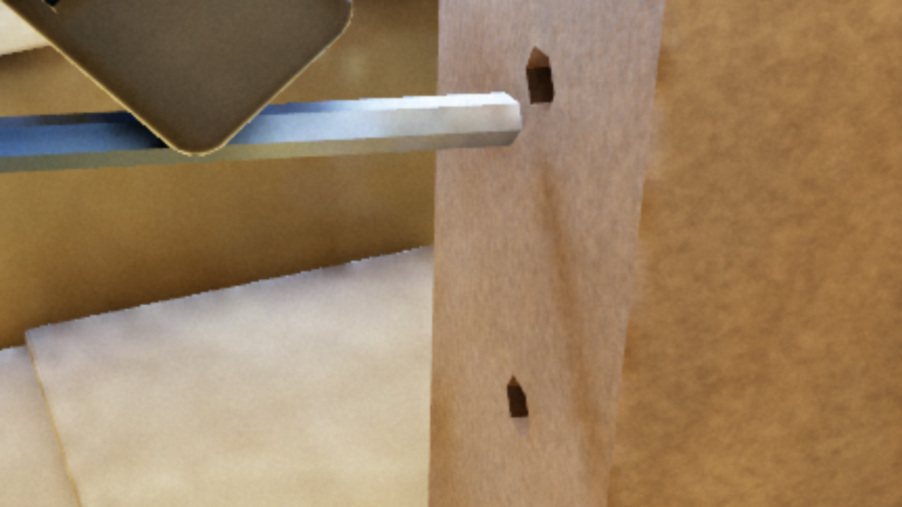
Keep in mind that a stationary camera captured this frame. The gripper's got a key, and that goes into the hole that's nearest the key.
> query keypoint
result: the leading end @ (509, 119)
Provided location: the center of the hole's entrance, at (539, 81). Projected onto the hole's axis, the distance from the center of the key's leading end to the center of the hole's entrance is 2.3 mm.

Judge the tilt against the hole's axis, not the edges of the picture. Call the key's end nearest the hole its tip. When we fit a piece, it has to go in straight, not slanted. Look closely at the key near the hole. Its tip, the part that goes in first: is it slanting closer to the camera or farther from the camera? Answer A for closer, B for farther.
B

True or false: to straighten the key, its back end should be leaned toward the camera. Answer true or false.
false

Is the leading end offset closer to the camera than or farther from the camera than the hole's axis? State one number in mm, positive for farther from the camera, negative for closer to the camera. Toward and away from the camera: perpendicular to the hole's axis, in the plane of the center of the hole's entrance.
2.8

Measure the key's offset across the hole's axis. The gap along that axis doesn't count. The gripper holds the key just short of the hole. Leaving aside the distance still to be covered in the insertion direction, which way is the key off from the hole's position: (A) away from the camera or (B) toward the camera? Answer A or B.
A

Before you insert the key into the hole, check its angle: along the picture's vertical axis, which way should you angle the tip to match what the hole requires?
Up

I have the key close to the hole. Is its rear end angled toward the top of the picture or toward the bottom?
Top

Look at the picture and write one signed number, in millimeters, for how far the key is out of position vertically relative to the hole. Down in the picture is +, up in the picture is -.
+3.4 mm

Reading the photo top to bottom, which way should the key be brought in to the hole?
Toward the top
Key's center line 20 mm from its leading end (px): (318, 128)
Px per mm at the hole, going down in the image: 10.2
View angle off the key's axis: 61.6°
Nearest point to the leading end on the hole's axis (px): (516, 84)
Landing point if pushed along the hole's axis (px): (532, 116)
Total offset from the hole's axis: 4.4 mm
